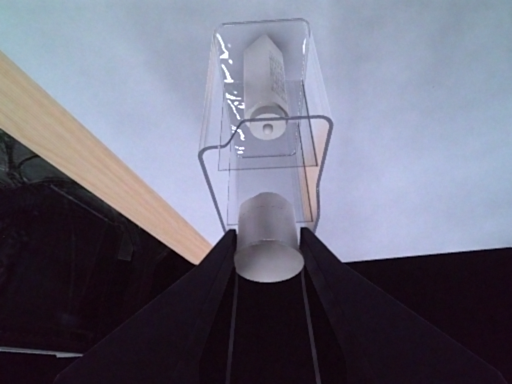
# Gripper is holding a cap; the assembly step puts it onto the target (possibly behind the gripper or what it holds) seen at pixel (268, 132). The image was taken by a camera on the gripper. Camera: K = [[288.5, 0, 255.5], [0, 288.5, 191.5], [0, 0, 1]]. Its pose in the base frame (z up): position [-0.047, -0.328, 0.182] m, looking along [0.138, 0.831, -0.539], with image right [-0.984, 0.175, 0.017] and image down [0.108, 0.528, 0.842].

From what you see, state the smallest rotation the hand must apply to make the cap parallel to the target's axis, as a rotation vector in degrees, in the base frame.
[-13, 1, 0]
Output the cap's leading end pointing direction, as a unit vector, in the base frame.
[0.02, 0.23, -0.97]
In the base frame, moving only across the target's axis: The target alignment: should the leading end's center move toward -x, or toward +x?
-x
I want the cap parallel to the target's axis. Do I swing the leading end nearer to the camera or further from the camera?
Nearer
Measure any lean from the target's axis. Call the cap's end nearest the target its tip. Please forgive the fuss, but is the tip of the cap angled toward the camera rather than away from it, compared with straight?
No
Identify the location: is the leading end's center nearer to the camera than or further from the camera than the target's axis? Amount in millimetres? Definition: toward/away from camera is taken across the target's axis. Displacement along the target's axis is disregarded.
0.2 mm further
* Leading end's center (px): x=266, y=211
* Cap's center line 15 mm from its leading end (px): x=267, y=239
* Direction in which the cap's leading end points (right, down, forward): [0.00, -0.70, 0.72]
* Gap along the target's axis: 46.9 mm
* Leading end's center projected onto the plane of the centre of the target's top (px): x=263, y=133
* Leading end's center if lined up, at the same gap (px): x=272, y=211
